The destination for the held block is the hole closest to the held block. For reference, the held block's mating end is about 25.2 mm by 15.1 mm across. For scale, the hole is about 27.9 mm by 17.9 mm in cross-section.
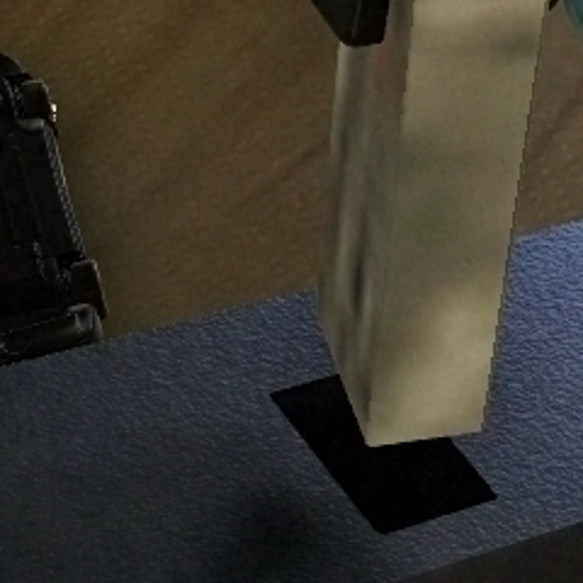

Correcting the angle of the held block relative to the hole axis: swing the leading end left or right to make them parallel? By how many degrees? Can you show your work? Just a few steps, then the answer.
Leading end at [398, 372]
50 mm back along its center line: [434, 45]
If it were straight, that would be at [470, 39]
The difference has a component of 34.3 px left
At about 8.98 px/mm, that's 34.3 / 8.98 = 3.8 mm
Its rear end leans asin(3.8 / 50) = 4° that way, so its leading end points right
=> 4 degrees left
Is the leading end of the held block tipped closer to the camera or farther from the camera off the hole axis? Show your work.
If it were straight, the held block would be seen about 50° from end-on
It's seen about 47° from end-on
Its rear end leans 50 - 47 = 3° closer to the camera, so its leading end points farther from the camera
=> Farther
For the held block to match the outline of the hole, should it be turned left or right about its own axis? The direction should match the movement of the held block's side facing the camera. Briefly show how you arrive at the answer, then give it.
Across its leading end, its midline runs from [339, 379] to [456, 364]
Matched to the hole, that would run from [346, 390] to [450, 353]
So it's rolled about 15° left
=> Right
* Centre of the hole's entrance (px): [382, 445]
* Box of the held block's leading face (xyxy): [313, 298, 486, 449]
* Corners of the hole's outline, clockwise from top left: [267, 393], [385, 360], [499, 498], [379, 536]
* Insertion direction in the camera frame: [-0.23, 0.72, 0.66]
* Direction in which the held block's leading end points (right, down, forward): [-0.15, 0.70, 0.70]
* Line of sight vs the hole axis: 48 degrees
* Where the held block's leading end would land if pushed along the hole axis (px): [382, 446]
